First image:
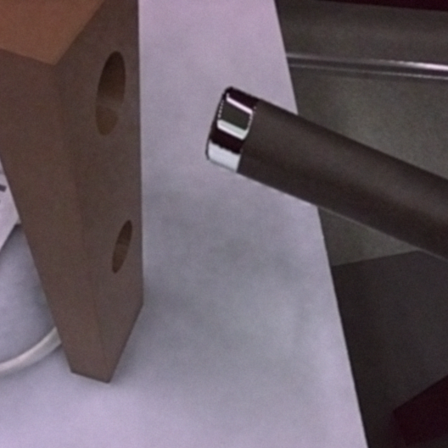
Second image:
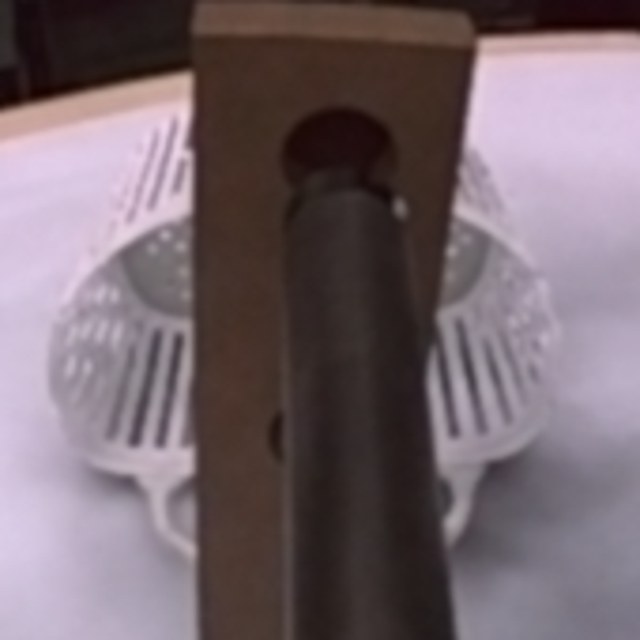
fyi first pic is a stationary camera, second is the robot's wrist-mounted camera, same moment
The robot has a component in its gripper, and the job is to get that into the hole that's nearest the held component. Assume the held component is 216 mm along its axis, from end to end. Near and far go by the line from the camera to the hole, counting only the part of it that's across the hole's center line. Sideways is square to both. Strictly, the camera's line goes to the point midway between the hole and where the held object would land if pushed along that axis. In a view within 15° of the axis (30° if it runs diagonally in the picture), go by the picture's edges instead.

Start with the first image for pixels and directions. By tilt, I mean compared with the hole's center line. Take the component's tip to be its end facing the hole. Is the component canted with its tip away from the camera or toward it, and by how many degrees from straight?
Tip toward the camera, 3°
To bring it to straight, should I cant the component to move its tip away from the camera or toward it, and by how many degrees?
Tip away from the camera, 3°
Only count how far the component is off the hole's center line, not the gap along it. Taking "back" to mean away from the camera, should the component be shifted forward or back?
back
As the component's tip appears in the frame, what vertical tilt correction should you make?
Tip tilted down
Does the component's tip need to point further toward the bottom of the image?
Yes
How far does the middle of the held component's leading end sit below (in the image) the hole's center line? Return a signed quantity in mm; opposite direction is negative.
-1
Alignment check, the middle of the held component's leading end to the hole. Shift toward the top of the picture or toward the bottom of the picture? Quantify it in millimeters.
down, 1 mm
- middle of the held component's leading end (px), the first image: (214, 122)
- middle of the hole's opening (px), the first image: (111, 94)
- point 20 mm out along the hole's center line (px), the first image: (186, 118)
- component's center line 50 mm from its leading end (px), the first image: (395, 192)
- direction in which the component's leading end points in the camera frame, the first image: [-0.94, -0.33, -0.10]
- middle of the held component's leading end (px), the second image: (343, 215)
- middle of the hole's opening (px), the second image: (339, 158)
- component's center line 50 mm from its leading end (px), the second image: (359, 417)
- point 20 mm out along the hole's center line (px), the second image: (345, 207)
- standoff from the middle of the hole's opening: 27 mm
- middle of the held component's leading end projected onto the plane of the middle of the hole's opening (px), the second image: (335, 147)
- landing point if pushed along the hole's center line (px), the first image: (109, 89)
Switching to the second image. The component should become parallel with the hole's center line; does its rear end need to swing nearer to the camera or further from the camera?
nearer
